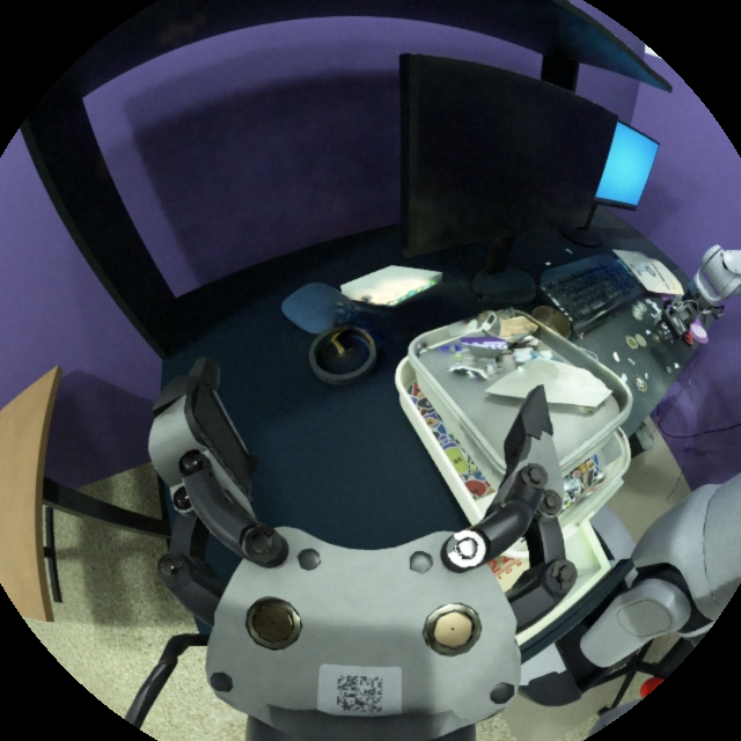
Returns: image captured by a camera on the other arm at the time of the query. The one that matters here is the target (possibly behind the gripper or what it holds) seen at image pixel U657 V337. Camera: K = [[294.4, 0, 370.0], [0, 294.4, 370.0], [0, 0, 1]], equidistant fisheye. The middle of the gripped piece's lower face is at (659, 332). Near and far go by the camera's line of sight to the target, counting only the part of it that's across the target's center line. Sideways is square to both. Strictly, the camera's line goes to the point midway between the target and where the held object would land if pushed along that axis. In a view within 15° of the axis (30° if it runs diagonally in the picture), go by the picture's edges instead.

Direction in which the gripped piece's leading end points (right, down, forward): [0.01, 0.43, 0.90]
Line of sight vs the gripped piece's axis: 63°
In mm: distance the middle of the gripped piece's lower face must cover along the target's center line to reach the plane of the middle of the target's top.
Can't tell exactly at this size: about 0 to 40 mm. A closer look would settle it.
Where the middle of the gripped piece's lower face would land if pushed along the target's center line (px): (658, 334)
